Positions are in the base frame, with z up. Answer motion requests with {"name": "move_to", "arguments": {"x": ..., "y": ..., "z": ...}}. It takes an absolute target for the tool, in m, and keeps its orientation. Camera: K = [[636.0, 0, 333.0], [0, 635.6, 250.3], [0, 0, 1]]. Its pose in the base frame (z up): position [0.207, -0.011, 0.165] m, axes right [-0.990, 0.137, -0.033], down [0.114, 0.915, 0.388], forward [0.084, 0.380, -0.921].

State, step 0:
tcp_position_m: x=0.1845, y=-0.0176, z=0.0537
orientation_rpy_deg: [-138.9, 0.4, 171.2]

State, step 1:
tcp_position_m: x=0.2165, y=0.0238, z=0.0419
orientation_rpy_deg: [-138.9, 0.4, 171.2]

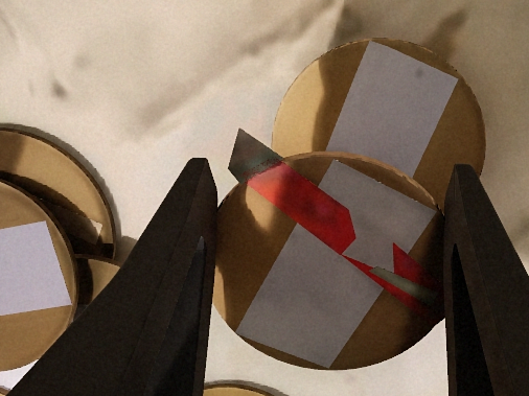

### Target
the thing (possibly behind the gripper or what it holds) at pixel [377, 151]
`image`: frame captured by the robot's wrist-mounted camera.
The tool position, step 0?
x=0.1845, y=-0.0176, z=0.0537

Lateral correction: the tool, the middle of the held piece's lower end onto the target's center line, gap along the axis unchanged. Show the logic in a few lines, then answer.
Now at x=0.2165, y=0.0238, z=0.0419
Move by x=-0.0136, y=-0.0164, z=0.0000
x: 0.2165 - 0.0136 = 0.2029
y: 0.0238 - 0.0164 = 0.0074
z: 0.0419 + 0.0000 = 0.0419
Answer: {"name": "move_to", "arguments": {"x": 0.2029, "y": 0.0074, "z": 0.0419}}

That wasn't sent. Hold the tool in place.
{"name": "move_to", "arguments": {"x": 0.2165, "y": 0.0238, "z": 0.0419}}
